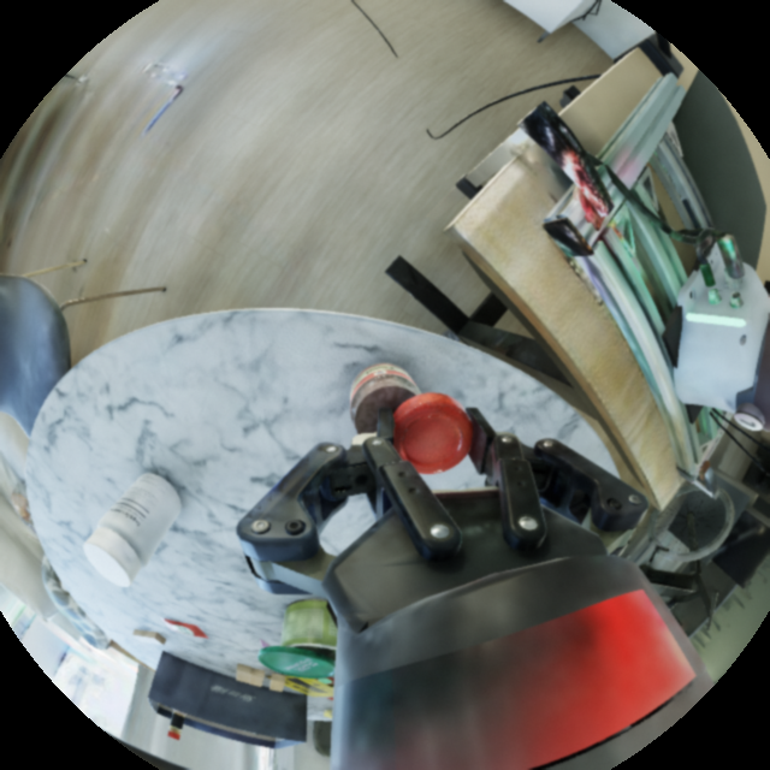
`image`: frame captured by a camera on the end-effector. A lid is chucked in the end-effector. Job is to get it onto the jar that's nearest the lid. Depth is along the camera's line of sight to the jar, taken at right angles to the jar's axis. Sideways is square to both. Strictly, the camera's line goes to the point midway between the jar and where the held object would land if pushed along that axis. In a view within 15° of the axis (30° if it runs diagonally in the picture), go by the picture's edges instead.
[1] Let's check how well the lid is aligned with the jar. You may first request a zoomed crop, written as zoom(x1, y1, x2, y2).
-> zoom(310, 310, 530, 530)
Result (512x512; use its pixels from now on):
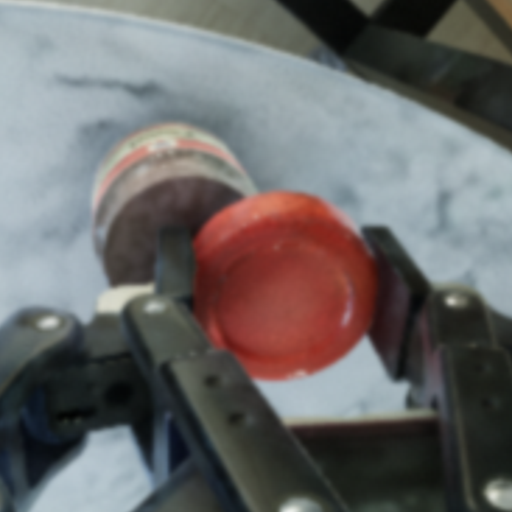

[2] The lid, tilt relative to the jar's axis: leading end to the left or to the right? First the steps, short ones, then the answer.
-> Leading end at (277, 276)
10 mm back along its center line: (282, 299)
If it were straight, that would be at (288, 295)
The difference has a component of 6.5 px to the left
At about 4.51 px/mm, that's 6.5 / 4.51 = 1.4 mm
Its rear end leans asin(1.4 / 10) = 8° that way, so its leading end points to the right
Final answer: right

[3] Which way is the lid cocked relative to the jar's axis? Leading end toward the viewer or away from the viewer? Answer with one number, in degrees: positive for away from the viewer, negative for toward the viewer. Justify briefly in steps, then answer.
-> If it were straight, the lid would be seen about 29° from end-on
It's seen about 32° from end-on
Its rear end leans 32 - 29 = 3° away from the viewer, so its leading end points toward the viewer
Final answer: -3

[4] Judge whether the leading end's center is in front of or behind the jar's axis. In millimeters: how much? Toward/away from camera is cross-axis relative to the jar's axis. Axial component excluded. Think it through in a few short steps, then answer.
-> Leading end at (277, 276), jar at (186, 256)
Gap along the axis ≈ 7.3 mm
Pushed straight on, it lands at (270, 263)
Its miss has a component of 41.2 px away from the viewer
Scale that way ≈ 3.74 px/mm
Offset = 41.2 / 3.74 = 11.0 mm
Final answer: behind, 11.0 mm
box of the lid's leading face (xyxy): [183, 190, 368, 351]
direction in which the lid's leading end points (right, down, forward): [0.00, -0.38, 0.92]
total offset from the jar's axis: 20.6 mm
